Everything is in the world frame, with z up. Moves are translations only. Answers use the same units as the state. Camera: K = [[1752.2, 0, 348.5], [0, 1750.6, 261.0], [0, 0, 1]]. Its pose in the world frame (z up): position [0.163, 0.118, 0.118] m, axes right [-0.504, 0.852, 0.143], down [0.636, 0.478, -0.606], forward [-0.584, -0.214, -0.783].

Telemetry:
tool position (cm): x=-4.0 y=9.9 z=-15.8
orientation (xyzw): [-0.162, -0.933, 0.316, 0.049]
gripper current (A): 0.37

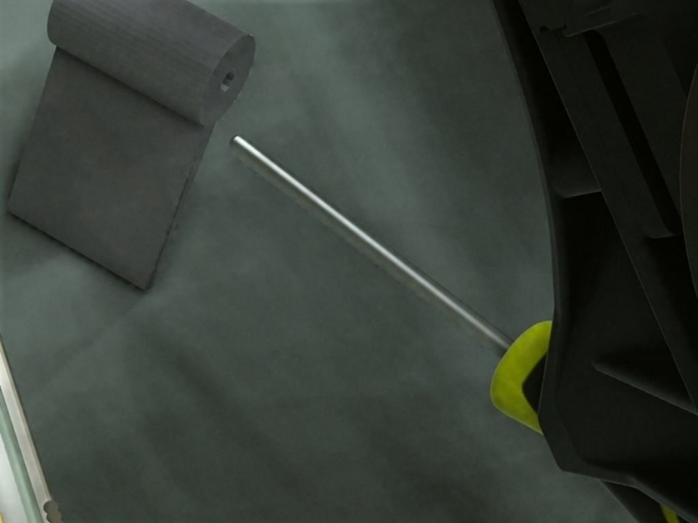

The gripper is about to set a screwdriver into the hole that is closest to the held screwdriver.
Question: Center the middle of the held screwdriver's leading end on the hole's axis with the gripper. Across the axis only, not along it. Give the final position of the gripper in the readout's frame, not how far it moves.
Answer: x=-4.7 y=9.9 z=-15.0
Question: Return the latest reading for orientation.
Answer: [-0.162, -0.933, 0.316, 0.049]
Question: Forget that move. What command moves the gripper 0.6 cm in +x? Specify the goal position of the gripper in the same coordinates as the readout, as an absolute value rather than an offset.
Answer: x=-3.4 y=9.9 z=-15.8
